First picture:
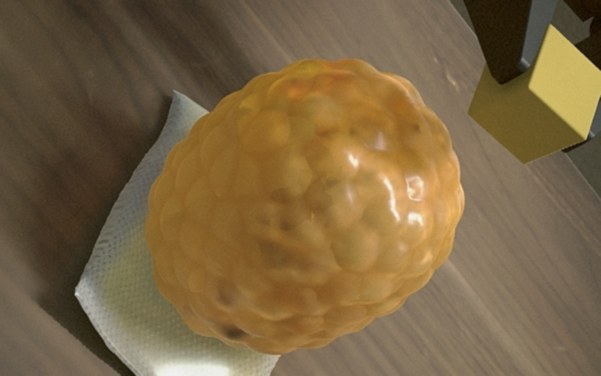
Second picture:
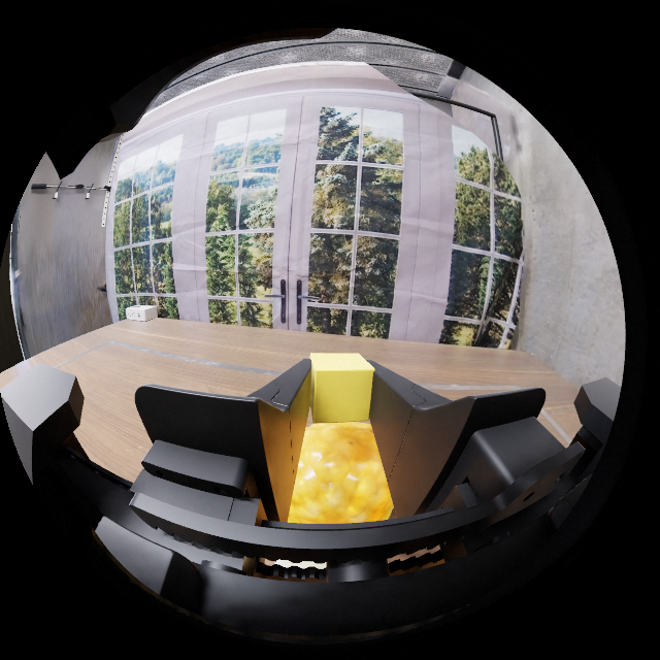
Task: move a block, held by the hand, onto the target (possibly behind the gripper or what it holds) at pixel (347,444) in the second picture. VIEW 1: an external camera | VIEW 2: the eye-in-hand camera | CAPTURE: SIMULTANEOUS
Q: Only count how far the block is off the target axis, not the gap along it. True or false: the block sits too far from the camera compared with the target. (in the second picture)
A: False
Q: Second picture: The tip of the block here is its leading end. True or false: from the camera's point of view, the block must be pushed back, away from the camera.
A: True
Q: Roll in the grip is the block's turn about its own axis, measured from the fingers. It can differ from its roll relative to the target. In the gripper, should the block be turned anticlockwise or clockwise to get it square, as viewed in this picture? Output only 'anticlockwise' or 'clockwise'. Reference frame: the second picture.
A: clockwise
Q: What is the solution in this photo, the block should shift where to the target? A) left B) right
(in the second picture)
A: B
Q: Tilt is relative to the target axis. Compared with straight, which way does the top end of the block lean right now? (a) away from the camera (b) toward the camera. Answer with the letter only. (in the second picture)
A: a
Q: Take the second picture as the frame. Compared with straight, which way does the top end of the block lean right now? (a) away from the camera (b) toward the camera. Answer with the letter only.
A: a
